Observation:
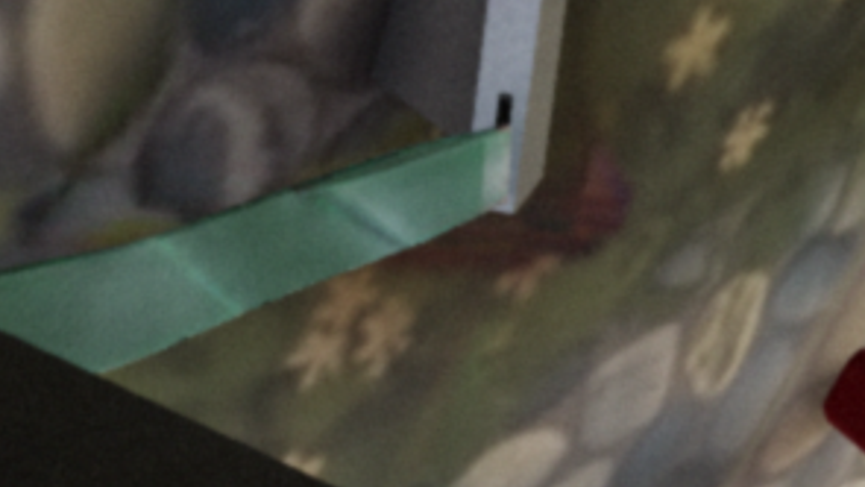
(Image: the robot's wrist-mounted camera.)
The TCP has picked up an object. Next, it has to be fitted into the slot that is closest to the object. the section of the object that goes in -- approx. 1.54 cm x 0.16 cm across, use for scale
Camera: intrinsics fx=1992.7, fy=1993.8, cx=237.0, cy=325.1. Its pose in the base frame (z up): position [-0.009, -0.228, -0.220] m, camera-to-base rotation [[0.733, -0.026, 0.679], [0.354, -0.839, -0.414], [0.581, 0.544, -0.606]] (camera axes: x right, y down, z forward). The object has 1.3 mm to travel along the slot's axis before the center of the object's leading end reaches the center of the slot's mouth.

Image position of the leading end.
(506, 164)
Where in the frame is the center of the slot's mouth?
(500, 141)
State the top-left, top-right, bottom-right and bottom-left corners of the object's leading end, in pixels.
(504, 124), (512, 124), (507, 203), (499, 203)
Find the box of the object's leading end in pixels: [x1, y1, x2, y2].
[499, 124, 512, 203]
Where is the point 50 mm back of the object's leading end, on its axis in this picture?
(423, 190)
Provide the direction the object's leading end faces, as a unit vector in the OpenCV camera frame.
[0.40, -0.16, 0.90]
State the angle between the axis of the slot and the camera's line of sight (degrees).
17.4°
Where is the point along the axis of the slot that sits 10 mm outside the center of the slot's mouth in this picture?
(489, 153)
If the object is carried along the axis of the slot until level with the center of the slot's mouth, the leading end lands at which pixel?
(507, 162)
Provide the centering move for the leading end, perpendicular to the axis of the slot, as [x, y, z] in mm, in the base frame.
[-1.6, 3.2, -2.5]
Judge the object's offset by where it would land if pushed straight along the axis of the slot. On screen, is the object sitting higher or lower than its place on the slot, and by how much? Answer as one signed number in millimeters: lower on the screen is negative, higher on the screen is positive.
-4.0 mm
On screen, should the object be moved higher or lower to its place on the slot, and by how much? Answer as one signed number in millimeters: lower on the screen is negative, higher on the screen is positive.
+4.0 mm
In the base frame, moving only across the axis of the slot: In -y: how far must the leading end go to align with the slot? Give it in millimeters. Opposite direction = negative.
-3.2
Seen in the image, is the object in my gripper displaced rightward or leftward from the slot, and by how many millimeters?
Rightward, 1.6 mm
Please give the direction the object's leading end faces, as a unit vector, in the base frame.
[0.91, -0.10, -0.40]
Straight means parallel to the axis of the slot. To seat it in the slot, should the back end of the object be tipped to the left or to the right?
right
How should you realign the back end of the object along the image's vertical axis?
Tilt it down
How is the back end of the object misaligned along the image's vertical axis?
Tilted up
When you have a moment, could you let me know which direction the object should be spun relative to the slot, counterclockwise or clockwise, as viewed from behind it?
Clockwise
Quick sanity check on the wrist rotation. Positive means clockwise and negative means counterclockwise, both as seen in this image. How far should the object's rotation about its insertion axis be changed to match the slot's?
5.5°
